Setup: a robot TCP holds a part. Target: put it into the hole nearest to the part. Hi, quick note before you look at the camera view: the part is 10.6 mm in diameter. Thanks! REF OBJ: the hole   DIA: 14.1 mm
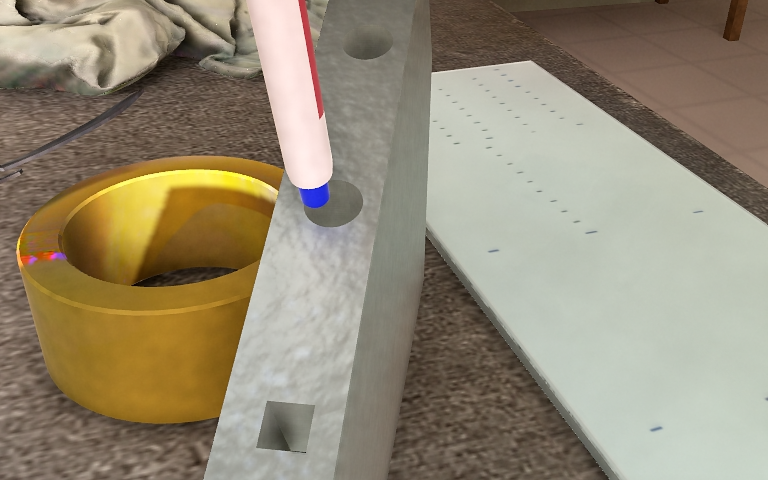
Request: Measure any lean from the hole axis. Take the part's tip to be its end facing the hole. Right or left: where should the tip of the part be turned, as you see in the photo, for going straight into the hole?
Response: right
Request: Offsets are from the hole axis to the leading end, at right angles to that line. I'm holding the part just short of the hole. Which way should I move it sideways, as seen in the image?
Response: Right.
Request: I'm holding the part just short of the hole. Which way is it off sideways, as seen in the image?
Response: Left.
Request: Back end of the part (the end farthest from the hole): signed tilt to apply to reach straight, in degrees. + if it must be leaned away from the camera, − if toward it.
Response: -4.9°
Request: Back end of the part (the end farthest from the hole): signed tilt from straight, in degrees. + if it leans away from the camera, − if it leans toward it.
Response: 4.9°
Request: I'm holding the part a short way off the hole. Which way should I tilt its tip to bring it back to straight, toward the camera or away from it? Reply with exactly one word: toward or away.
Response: away
